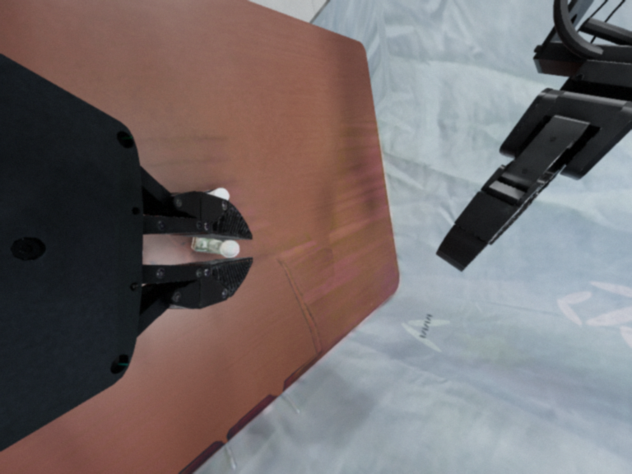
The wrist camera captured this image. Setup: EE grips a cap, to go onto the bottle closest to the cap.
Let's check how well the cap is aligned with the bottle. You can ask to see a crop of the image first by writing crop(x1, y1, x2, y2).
crop(170, 190, 270, 290)
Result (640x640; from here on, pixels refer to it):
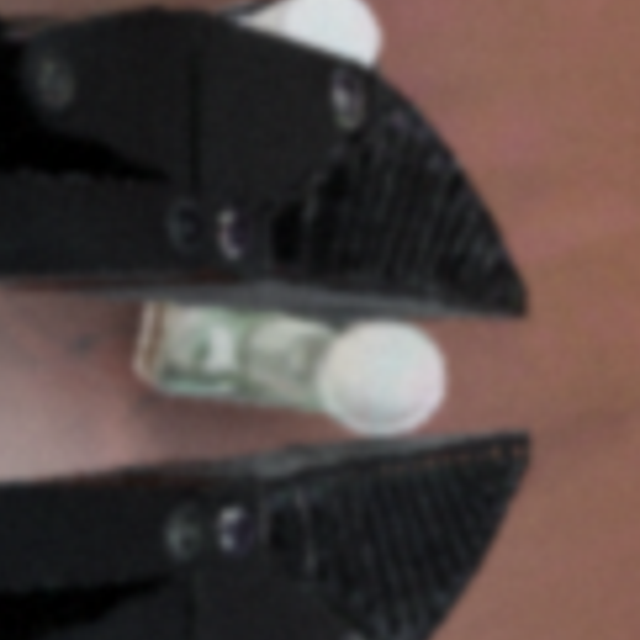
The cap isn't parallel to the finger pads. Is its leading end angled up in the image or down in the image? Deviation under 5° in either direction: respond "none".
none
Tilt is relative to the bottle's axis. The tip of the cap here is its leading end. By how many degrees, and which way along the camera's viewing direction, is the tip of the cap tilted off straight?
15° away from the camera
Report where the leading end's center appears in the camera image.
(373,377)
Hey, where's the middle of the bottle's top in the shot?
(319,363)
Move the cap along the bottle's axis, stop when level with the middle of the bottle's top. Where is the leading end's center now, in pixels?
(322,362)
